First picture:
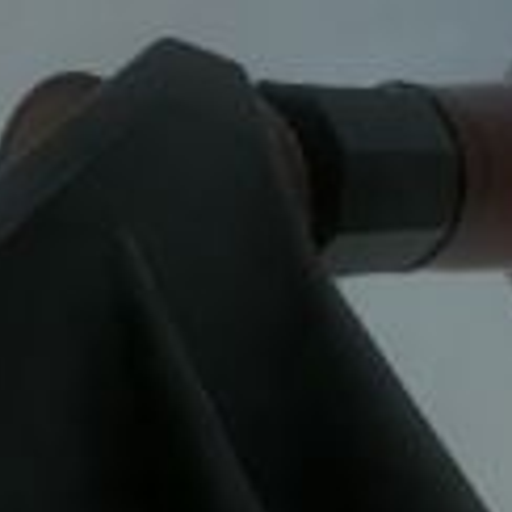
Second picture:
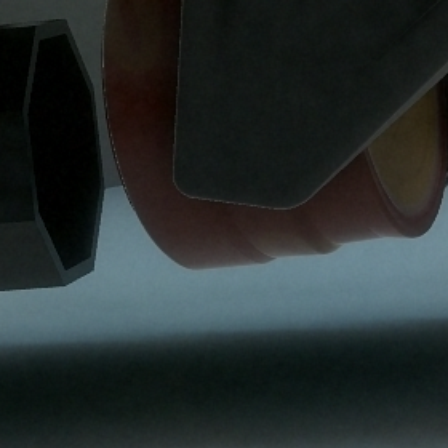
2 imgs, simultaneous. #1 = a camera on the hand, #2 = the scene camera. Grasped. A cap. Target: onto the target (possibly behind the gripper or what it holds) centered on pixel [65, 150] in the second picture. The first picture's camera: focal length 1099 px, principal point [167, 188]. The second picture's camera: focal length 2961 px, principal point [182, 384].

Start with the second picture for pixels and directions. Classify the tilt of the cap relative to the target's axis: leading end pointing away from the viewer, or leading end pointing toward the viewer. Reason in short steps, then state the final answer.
Leading end at [157, 109]
10 mm back along its center line: [253, 94]
If it were straight, that would be at [257, 101]
The difference has a component of 2.6 px toward the viewer
At about 2.28 px/mm, that's 2.6 / 2.28 = 1.1 mm
Its tail end leans asin(1.1 / 10) = 6° that way, so its leading end points away from the viewer
Answer: Away
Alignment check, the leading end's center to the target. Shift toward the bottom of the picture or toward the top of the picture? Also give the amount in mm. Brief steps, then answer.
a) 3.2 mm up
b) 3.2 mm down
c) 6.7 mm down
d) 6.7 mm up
Leading end at [157, 109], target at [65, 150]
Gap along the axis ≈ 9.1 mm
Pushed straight on, it lands at [67, 117]
Its miss has a component of 32.8 px toward the top of the picture
Scale that way ≈ 10.28 px/mm
Offset = 32.8 / 10.28 = 3.2 mm
Answer: b
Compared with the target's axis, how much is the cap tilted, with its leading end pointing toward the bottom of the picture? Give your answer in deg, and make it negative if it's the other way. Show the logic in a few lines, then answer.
Leading end at [157, 109]
10 mm back along its center line: [253, 94]
If it were straight, that would be at [257, 101]
The difference has a component of 6.3 px toward the top of the picture
At about 10.46 px/mm, that's 6.3 / 10.46 = 0.6 mm
Its tail end leans asin(0.6 / 10) = 3° that way, so its leading end points toward the bottom of the picture
Answer: 3
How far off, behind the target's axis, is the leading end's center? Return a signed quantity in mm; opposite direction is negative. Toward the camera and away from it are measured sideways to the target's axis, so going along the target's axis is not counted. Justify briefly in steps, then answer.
The second picture: leading end at [157, 109], target at [65, 150]
The first picture: leading end at [221, 208], target at [275, 178]
Let g be the gap along the axis, d the offset away from the second picture's camera, and s the offset downward in the second picture
s ≈ -3.2 mm
In the second picture it looks 9.2 mm out along the axis: 0.96 g + 0.28 d = 9.2
In the first picture it looks 3.6 mm across the axis (down is positive): 0.53 d - 0.85 s = 3.6
Solving: g = 9.1 mm, d = 1.7 mm
Answer: 1.7
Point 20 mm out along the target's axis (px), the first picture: [148, 181]
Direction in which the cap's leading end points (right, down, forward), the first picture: [0.74, -0.01, 0.67]
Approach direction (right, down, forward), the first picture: [0.82, -0.02, 0.57]
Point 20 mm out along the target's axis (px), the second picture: [265, 133]
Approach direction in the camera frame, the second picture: [-0.97, 0.06, 0.25]
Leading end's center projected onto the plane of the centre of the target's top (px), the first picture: [277, 206]
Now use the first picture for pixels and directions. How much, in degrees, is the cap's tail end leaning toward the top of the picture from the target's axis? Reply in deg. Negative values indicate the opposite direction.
0
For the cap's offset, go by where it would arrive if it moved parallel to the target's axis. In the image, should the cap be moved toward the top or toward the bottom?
Top
